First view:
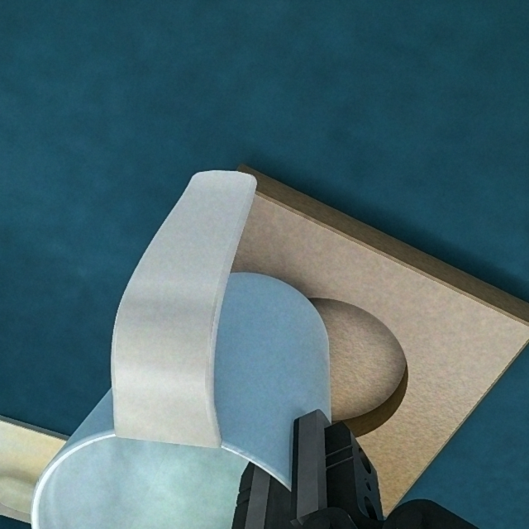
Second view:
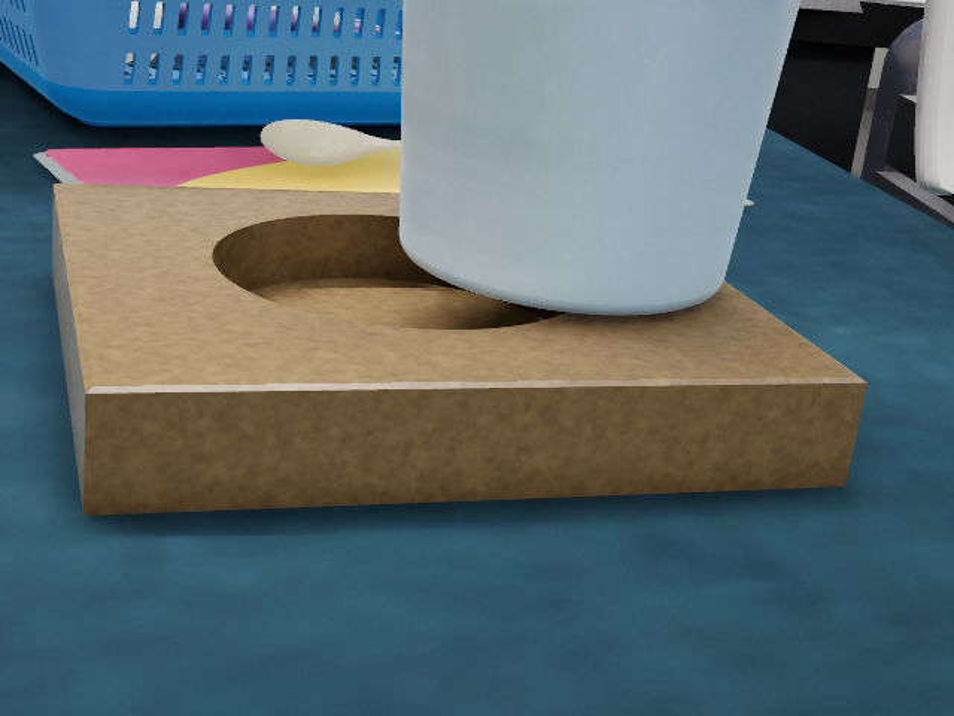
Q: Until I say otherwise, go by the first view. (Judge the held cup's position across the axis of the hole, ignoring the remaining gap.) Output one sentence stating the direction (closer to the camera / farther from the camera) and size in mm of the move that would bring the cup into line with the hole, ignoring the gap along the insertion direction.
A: Move it 9 mm farther from the camera.
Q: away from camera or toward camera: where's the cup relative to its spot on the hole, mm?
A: toward camera, 9 mm
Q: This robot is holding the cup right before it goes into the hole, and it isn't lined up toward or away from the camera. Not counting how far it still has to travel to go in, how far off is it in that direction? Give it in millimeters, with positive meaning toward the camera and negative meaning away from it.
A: +9 mm
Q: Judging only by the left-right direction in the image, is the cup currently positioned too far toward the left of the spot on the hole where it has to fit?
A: Yes
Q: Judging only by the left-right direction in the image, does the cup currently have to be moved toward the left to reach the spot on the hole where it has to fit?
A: No
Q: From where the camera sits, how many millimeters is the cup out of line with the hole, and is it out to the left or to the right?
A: 30 mm, to the left
